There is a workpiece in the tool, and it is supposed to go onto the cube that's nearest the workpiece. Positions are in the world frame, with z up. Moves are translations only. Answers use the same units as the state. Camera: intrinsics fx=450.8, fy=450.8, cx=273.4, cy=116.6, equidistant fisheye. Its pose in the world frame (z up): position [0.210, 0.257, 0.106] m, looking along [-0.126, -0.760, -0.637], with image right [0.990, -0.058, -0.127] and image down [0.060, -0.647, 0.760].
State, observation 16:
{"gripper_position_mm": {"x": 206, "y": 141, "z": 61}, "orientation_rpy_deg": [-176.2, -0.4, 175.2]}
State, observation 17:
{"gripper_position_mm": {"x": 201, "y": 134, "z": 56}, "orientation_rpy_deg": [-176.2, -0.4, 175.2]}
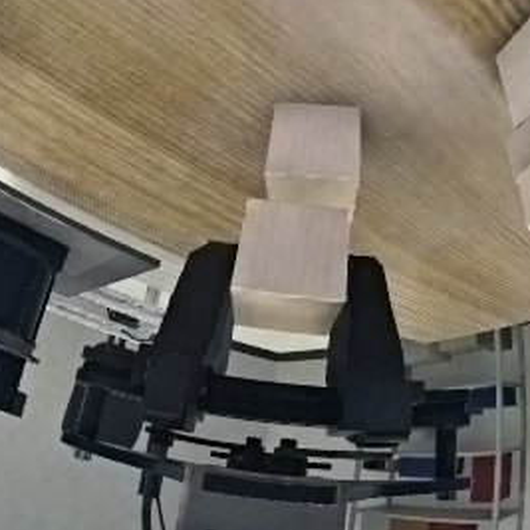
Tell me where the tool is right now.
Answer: {"x": 201, "y": 134, "z": 56}
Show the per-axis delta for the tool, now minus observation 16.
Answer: {"x": -5, "y": -7, "z": -5}
